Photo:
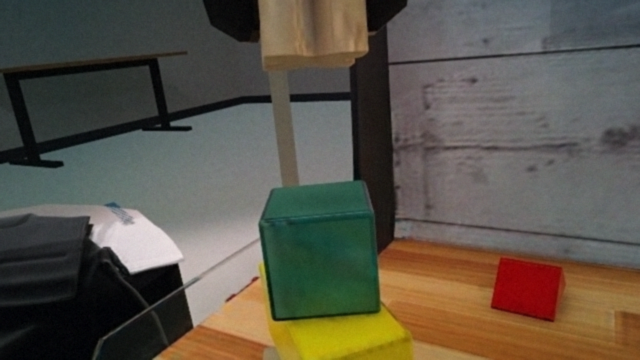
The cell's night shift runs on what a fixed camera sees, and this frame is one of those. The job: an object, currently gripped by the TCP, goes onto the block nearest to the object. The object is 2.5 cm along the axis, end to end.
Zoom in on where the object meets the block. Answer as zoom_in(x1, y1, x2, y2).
zoom_in(170, 0, 480, 310)
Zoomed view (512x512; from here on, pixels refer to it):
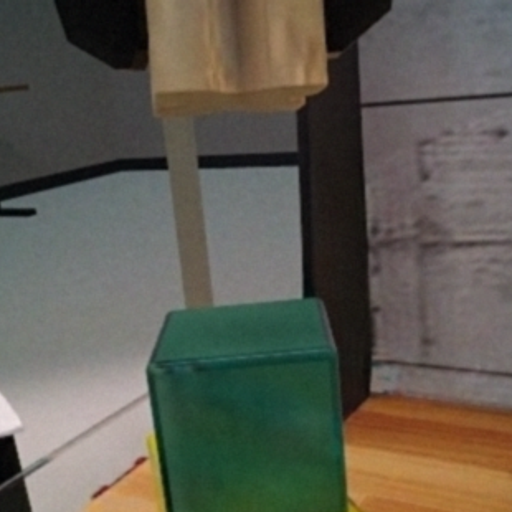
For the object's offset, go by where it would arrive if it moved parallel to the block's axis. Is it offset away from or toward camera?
Toward
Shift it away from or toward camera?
Away
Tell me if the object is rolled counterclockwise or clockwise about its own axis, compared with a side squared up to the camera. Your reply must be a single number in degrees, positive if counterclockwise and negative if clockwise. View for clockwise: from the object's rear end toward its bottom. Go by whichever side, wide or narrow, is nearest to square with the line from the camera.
7
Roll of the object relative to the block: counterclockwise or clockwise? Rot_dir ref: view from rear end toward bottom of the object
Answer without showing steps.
counterclockwise
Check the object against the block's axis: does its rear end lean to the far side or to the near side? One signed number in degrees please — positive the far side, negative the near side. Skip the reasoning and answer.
10
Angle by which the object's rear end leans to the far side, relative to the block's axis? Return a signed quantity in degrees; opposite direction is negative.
10
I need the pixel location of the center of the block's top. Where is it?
x=242, y=326
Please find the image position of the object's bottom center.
x=234, y=103
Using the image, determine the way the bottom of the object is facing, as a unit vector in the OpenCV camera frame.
[0.07, 0.99, 0.11]
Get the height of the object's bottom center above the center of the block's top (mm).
37
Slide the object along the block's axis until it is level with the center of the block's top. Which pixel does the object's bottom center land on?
x=257, y=329
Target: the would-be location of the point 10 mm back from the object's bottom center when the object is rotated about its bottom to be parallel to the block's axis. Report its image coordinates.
x=227, y=34
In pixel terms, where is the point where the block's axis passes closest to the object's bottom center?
x=217, y=104
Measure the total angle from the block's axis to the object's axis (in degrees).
10
